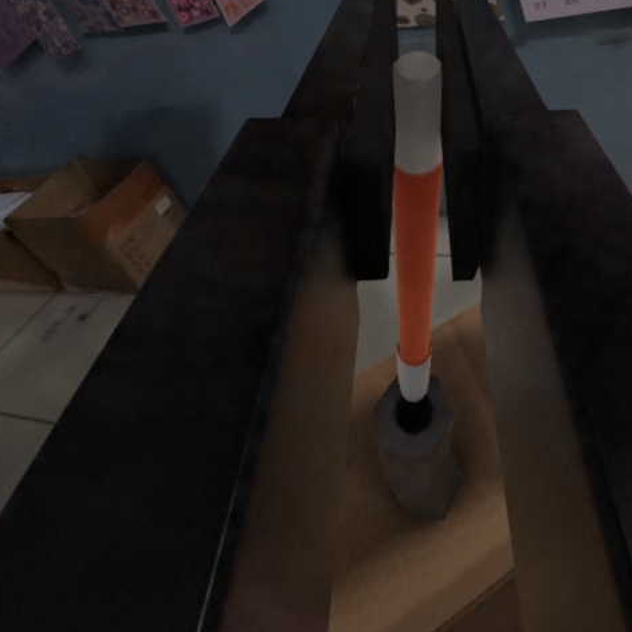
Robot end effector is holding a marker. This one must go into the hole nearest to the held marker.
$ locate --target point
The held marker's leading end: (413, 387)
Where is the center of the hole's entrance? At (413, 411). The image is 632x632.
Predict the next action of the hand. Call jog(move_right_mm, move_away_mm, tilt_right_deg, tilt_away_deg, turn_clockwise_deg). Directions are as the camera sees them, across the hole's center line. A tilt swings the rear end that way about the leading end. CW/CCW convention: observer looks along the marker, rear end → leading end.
jog(0.2, -2.5, 0, 9, 0)

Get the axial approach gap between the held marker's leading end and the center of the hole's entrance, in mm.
11

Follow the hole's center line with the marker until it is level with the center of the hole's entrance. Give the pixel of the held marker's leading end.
(413, 402)

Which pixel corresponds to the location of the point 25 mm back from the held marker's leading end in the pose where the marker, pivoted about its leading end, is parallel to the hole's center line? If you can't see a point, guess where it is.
(415, 350)

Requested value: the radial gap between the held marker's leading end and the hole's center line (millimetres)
3
